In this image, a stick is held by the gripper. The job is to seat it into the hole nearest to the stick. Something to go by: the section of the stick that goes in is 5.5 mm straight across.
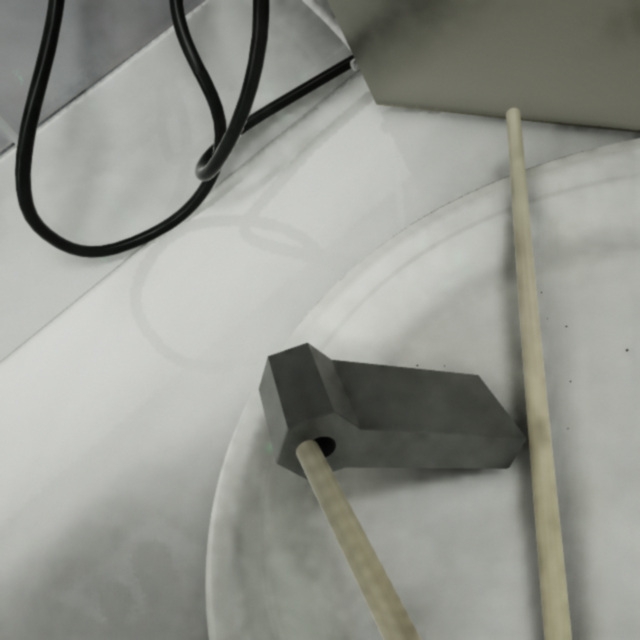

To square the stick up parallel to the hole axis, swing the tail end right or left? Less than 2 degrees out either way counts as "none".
Left
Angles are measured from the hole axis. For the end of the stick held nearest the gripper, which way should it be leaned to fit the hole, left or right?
left
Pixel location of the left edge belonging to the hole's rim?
(306, 452)
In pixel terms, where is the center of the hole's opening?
(321, 447)
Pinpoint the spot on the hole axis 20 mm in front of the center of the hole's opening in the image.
(343, 515)
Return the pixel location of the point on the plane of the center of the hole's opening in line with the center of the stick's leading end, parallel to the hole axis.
(304, 441)
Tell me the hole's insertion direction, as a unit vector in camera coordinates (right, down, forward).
[-0.24, -0.53, 0.81]
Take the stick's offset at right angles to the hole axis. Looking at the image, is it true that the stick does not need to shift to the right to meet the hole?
No
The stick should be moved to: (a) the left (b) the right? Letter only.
b
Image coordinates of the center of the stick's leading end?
(306, 448)
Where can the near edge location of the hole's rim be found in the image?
(317, 437)
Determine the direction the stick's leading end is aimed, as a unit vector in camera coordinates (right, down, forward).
[-0.34, -0.46, 0.82]
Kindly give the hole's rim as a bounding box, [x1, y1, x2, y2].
[306, 436, 335, 459]
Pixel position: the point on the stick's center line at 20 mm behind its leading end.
(338, 511)
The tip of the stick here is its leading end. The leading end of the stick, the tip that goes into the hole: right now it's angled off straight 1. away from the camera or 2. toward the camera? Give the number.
1
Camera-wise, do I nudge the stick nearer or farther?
farther
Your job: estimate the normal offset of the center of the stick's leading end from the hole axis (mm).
5.3
